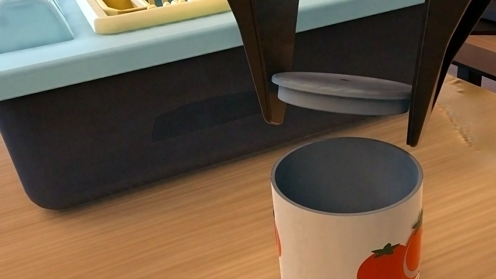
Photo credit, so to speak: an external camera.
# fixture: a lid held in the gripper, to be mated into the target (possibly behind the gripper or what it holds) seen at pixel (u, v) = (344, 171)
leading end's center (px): x=341, y=103
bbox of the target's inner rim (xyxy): [274, 138, 418, 213]
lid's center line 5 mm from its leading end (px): x=343, y=87
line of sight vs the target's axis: 58 degrees
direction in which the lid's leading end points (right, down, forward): [-0.08, 0.97, 0.23]
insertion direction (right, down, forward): [0.11, 0.88, 0.46]
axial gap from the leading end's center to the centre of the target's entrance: 13 mm
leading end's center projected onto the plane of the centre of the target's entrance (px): x=342, y=138
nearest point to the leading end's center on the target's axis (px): x=343, y=133
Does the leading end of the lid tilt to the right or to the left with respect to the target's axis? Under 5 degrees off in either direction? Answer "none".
left
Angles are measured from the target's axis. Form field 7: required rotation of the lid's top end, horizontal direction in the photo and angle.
Left, 8°
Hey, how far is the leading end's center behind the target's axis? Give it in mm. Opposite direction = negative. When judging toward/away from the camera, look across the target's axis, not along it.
+21
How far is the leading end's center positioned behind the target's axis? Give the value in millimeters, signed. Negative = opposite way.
+21
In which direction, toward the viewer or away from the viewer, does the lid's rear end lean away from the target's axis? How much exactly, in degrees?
away, 16 degrees
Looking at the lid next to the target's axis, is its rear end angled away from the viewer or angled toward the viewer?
away
